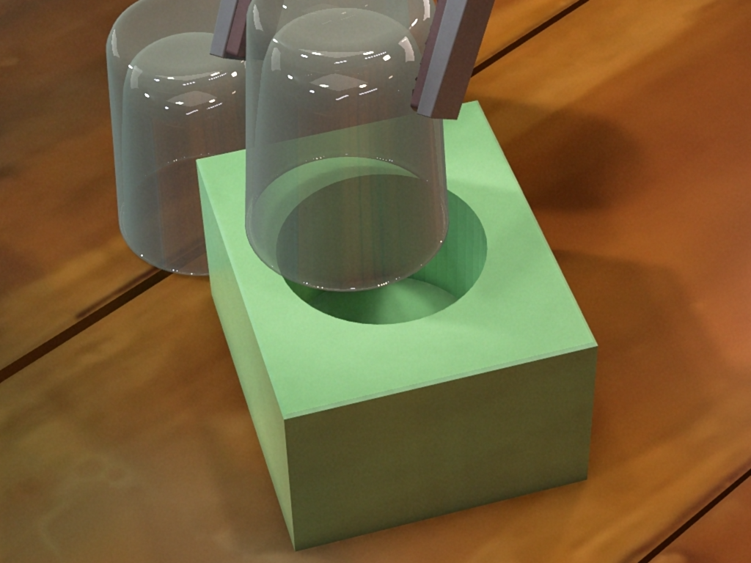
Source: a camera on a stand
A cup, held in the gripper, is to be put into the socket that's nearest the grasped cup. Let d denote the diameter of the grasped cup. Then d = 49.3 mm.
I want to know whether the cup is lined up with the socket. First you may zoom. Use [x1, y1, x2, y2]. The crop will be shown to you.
[80, 0, 540, 460]
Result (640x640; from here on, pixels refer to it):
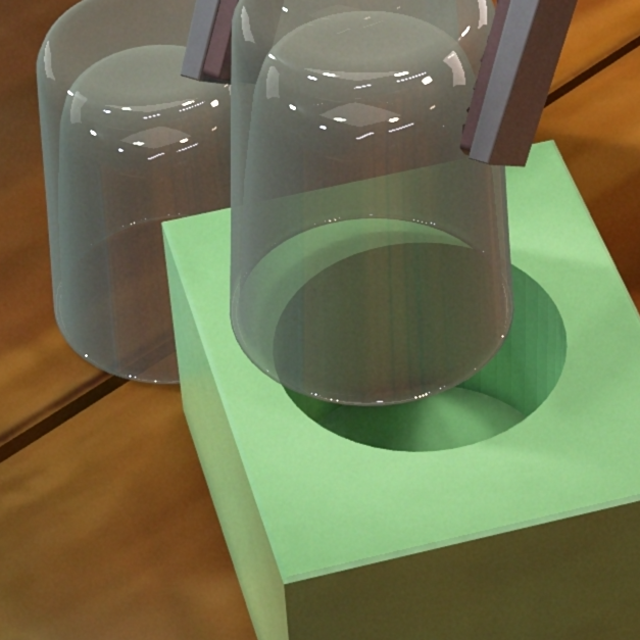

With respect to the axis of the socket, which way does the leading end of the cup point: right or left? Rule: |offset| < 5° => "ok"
ok

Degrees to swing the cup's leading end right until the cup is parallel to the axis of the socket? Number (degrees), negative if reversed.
1

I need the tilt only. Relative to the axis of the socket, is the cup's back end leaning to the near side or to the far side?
far side

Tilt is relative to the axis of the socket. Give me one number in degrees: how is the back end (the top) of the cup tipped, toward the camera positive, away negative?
-2°

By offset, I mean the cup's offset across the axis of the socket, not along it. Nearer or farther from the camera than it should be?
farther
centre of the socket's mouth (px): (419, 343)
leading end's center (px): (371, 309)
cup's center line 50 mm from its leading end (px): (366, 83)
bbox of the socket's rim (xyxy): [273, 242, 567, 452]
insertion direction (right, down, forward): [0.02, 0.69, 0.72]
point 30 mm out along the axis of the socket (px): (415, 216)
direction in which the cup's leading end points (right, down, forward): [0.01, 0.71, 0.70]
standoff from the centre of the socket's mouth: 3.6 mm
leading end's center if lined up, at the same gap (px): (419, 328)
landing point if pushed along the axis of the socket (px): (372, 323)
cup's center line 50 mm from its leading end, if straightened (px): (361, 88)
